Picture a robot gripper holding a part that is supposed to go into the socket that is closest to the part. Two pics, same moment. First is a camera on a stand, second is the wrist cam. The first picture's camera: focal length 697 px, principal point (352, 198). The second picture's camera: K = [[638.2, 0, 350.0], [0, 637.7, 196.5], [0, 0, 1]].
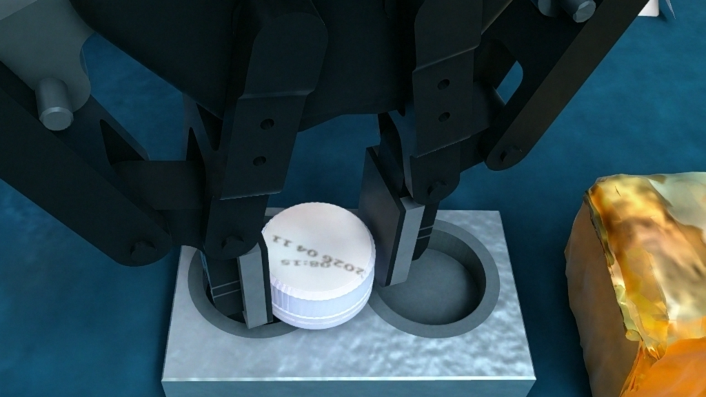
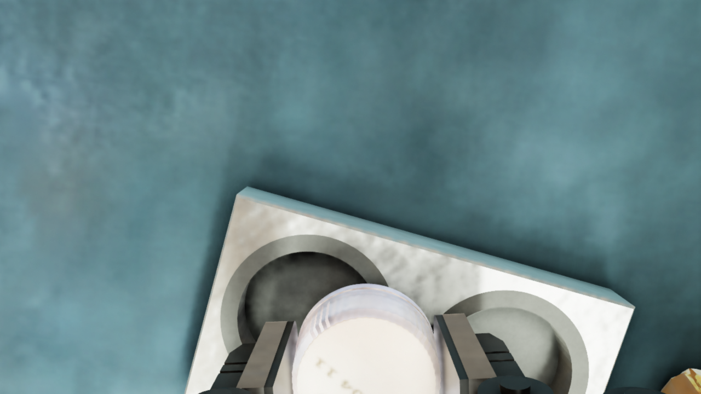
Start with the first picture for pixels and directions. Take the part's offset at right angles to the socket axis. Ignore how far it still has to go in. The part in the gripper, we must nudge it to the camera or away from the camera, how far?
Away from the camera, 3 mm.
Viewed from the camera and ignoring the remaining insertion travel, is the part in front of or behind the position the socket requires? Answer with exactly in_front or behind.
in_front
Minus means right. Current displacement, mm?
-15 mm
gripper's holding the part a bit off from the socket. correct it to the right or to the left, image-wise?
to the left
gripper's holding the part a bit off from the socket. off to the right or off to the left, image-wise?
to the right
